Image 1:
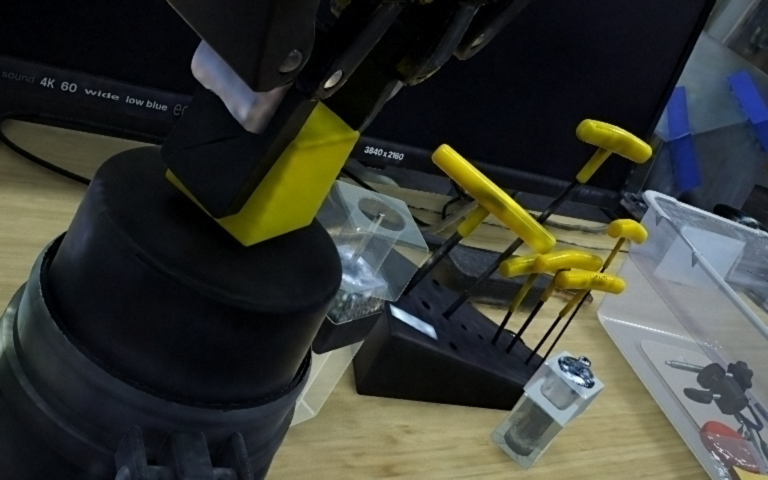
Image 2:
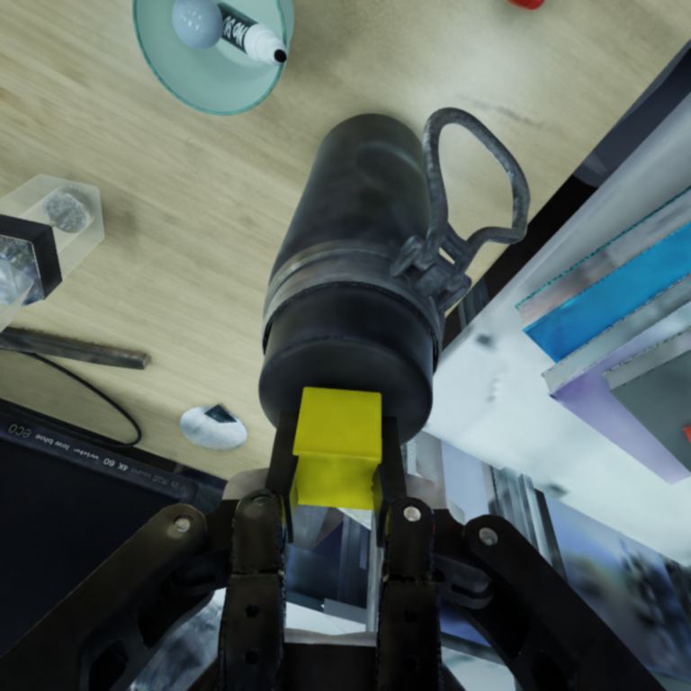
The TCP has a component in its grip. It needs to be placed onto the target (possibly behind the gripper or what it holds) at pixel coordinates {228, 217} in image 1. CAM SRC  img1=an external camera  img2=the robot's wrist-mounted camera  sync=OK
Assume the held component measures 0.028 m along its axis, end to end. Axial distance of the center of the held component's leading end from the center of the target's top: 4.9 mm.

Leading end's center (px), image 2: [341, 415]
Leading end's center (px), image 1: [239, 202]
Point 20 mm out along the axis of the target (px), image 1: [262, 149]
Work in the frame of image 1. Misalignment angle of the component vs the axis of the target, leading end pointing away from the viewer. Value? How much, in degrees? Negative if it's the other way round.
1.1
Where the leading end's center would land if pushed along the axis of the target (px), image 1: [231, 218]
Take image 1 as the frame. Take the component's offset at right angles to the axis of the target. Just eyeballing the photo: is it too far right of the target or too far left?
It's too far right.
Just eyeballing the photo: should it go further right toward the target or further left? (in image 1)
It should go further left.
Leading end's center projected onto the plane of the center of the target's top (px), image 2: [343, 405]
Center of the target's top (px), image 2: [344, 406]
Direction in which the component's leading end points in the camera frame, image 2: [0.07, -0.62, 0.78]
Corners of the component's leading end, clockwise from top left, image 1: [162, 176], [232, 160], [309, 226], [246, 250]
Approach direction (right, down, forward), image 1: [-0.47, 0.77, 0.43]
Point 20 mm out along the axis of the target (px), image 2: [339, 451]
